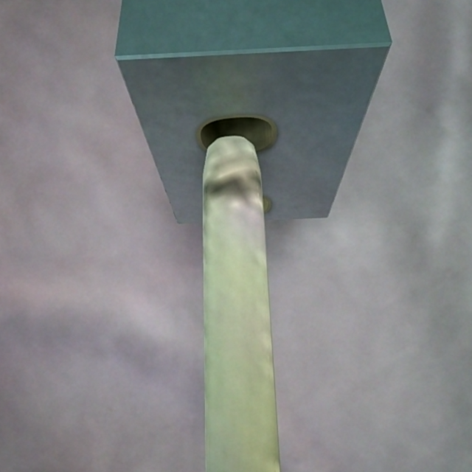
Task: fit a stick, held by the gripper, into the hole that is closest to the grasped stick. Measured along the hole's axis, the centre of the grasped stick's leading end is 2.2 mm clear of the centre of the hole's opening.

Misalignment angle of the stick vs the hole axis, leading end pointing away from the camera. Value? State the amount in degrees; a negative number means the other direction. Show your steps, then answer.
If it were straight, the stick would be seen about 52° from end-on
It's seen about 58° from end-on
Its back end leans 58 - 52 = 6° away from the camera, so its leading end points towards the camera
Final answer: -6
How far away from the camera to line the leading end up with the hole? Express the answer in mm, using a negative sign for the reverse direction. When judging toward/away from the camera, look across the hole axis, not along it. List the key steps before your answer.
Leading end at (230, 142), hole at (236, 136)
Gap along the axis ≈ 2.2 mm
Pushed straight in, it lands at (230, 135)
Its miss has a component of 0.9 px towards the camera
Scale that way ≈ 2.43 px/mm
Offset = 0.9 / 2.43 = 0.4 mm
Final answer: 0.4
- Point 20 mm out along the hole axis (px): (239, 202)
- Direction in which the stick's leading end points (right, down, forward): [-0.04, -0.94, 0.33]
